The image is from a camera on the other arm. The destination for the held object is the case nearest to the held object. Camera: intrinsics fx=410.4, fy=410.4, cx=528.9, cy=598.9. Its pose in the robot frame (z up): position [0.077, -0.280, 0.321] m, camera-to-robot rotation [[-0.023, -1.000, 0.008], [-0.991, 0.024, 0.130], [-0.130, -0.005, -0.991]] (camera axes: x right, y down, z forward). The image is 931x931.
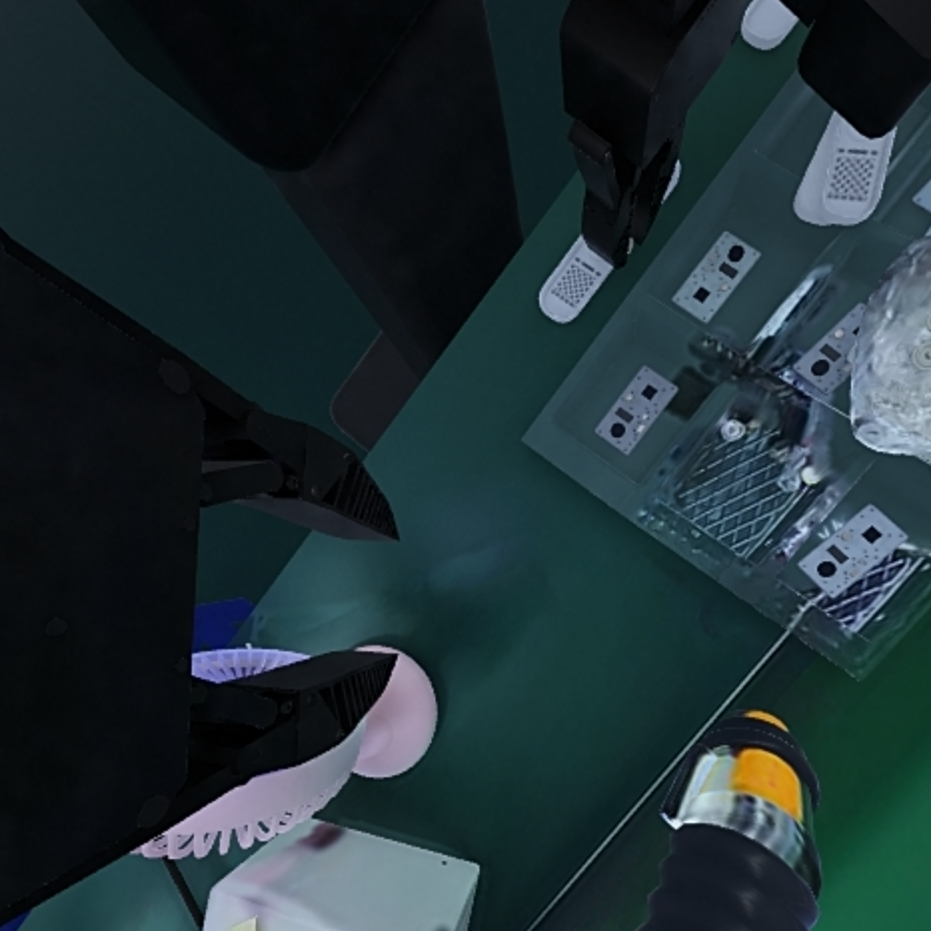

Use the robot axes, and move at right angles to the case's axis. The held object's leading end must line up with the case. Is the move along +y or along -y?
+y

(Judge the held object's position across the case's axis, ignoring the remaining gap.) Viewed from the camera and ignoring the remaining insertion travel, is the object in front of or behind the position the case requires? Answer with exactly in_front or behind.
in_front

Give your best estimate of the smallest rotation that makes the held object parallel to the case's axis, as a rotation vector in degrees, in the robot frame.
[1, 1, 0]

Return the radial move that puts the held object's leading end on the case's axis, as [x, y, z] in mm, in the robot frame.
[10.8, 9.7, 0.0]

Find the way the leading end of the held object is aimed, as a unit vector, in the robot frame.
[0.02, -0.01, -1.00]

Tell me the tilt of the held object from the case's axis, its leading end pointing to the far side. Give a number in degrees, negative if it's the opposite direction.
+1

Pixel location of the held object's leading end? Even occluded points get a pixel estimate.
(620, 245)

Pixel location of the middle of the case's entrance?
(608, 234)

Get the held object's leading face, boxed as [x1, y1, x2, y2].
[609, 233, 632, 257]

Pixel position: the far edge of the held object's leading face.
(621, 233)

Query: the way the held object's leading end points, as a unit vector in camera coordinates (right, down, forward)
[0.14, -0.02, 0.99]

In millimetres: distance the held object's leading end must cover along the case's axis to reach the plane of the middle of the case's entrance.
0.6 mm

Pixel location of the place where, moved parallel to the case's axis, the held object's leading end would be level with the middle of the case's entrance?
(620, 246)
